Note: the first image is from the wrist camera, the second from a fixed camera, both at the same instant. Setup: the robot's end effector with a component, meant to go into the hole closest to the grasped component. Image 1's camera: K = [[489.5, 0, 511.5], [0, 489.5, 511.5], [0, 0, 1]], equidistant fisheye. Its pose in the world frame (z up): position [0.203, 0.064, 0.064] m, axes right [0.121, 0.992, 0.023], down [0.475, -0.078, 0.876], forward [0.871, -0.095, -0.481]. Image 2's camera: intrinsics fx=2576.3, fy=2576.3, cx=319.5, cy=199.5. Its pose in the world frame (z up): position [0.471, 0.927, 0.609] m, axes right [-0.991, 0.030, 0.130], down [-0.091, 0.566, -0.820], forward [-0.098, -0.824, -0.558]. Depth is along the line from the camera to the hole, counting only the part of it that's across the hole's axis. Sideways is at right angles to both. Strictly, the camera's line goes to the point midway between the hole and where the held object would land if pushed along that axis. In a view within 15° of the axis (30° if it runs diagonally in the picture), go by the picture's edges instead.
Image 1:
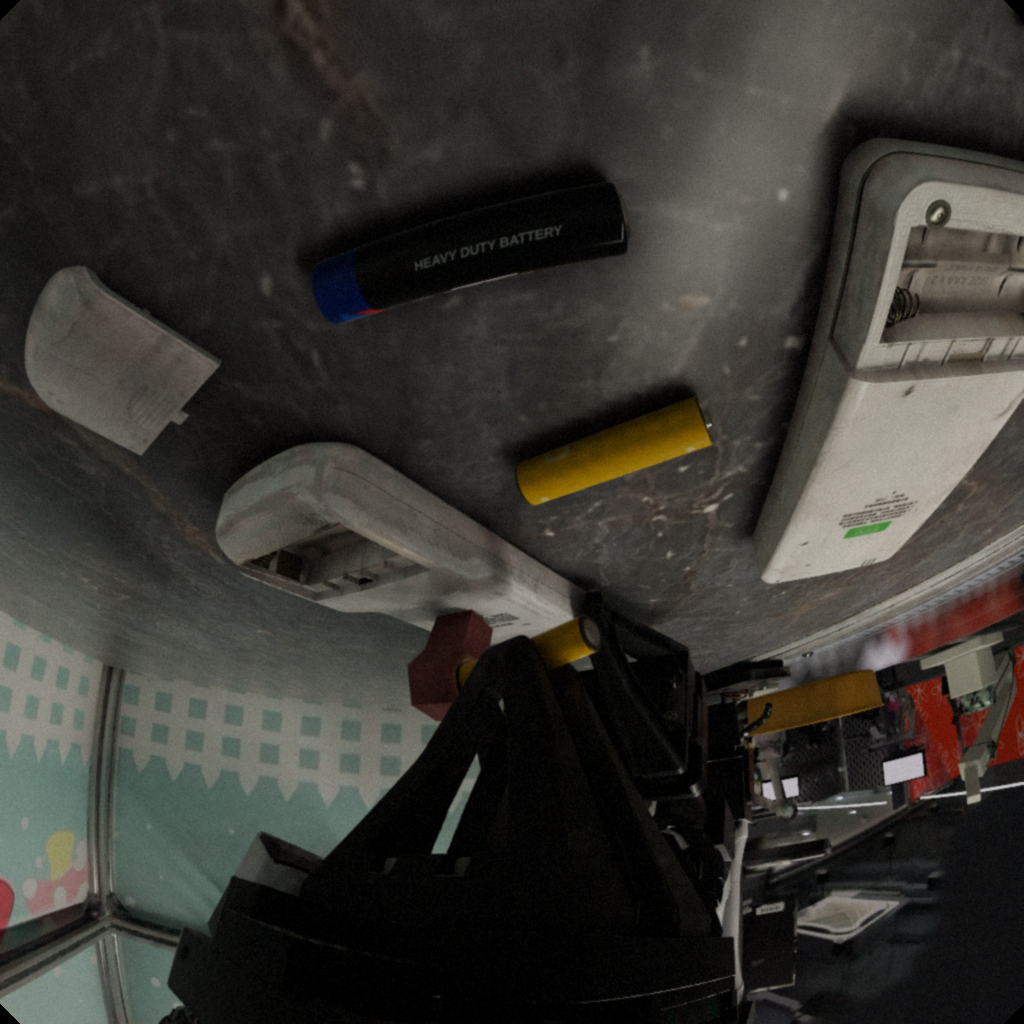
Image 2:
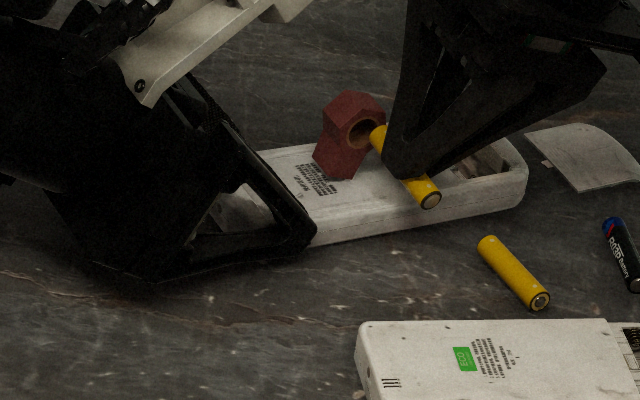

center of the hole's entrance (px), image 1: [469, 679]
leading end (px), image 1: [467, 681]
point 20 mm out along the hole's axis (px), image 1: [524, 672]
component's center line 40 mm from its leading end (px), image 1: [582, 636]
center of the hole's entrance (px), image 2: [363, 132]
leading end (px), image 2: [377, 131]
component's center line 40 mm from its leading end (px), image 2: [428, 196]
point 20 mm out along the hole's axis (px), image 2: [386, 158]
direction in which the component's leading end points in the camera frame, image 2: [-0.50, -0.67, 0.55]
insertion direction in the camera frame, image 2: [-0.46, -0.55, 0.70]
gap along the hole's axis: 3.1 mm
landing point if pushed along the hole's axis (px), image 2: [373, 127]
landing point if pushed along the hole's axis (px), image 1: [459, 682]
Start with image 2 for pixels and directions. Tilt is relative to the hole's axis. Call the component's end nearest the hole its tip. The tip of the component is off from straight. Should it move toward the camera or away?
away
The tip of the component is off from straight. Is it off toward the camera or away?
toward
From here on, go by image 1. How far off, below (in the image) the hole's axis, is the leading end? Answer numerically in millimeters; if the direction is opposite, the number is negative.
0.5
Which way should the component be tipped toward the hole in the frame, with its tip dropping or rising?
rising
